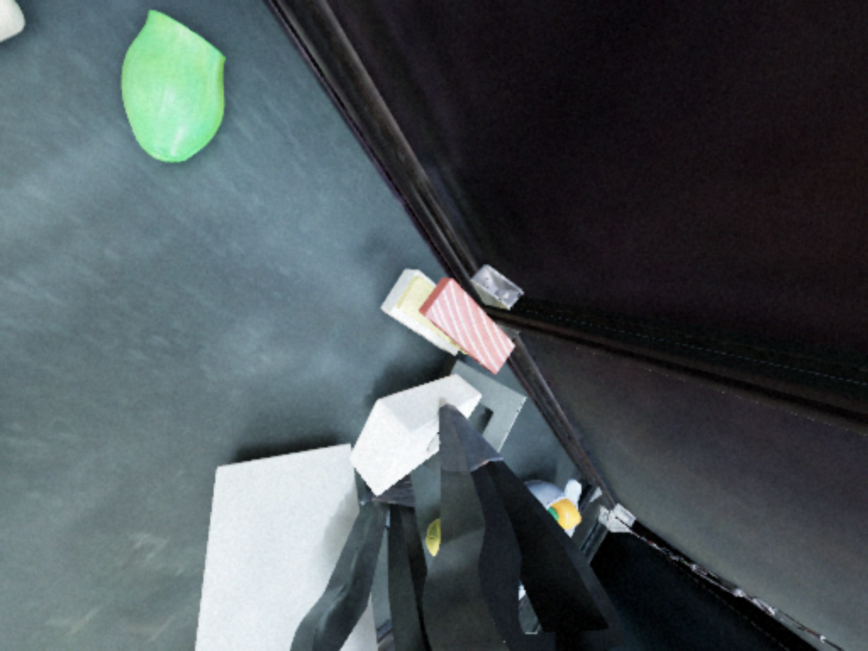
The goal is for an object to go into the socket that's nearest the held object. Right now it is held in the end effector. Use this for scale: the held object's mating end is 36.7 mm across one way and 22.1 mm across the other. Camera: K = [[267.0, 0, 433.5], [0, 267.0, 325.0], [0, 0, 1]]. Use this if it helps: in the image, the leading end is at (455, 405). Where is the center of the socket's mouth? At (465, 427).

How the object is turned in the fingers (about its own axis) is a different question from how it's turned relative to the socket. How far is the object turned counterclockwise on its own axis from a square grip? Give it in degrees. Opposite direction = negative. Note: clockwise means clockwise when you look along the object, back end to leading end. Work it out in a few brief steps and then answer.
Across its leading end, its midline runs from (443, 394) to (468, 417)
Square in the fingers, that would run from (446, 390) to (465, 420)
So it's rolled about 19° counterclockwise
Final answer: 19
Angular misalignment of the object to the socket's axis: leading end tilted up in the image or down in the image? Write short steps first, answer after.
Leading end at (455, 405)
50 mm back along its center line: (407, 431)
If it were straight, that would be at (429, 407)
The difference has a component of 25.3 px down in the image
At about 2.19 px/mm, that's 25.3 / 2.19 = 11.6 mm
Its back end leans asin(11.6 / 50) = 13° that way, so its leading end points up in the image
Final answer: up
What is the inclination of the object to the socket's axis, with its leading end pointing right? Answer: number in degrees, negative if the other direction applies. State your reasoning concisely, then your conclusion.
Leading end at (455, 405)
50 mm back along its center line: (407, 431)
If it were straight, that would be at (429, 407)
The difference has a component of 24.2 px left
At about 1.92 px/mm, that's 24.2 / 1.92 = 12.6 mm
Its back end leans asin(12.6 / 50) = 15° that way, so its leading end points right
Final answer: 15
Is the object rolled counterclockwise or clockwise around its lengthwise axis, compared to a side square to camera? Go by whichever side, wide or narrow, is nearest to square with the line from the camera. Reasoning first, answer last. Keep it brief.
Across its leading end, its midline runs from (443, 394) to (468, 417)
Square to the camera, that would run from (447, 390) to (463, 421)
So it's rolled about 26° counterclockwise
Final answer: counterclockwise
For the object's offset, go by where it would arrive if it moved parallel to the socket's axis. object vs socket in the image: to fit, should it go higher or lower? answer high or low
low
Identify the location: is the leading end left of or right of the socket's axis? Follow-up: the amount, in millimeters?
left, 3.4 mm
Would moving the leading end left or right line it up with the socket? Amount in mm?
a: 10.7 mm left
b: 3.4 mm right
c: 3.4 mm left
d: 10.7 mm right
b
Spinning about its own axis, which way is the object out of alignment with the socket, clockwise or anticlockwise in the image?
It's out clockwise.
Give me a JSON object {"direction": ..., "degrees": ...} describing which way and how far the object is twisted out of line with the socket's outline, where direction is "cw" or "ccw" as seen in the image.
{"direction": "cw", "degrees": 8}
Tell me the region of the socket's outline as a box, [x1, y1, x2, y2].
[437, 393, 494, 464]
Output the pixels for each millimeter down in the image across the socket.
1.6
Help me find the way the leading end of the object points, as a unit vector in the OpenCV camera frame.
[0.54, -0.01, 0.84]
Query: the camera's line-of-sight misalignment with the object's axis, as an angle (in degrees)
33 degrees
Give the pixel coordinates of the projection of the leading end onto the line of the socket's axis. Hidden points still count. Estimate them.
(461, 429)
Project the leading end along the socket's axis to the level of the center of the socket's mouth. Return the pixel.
(459, 405)
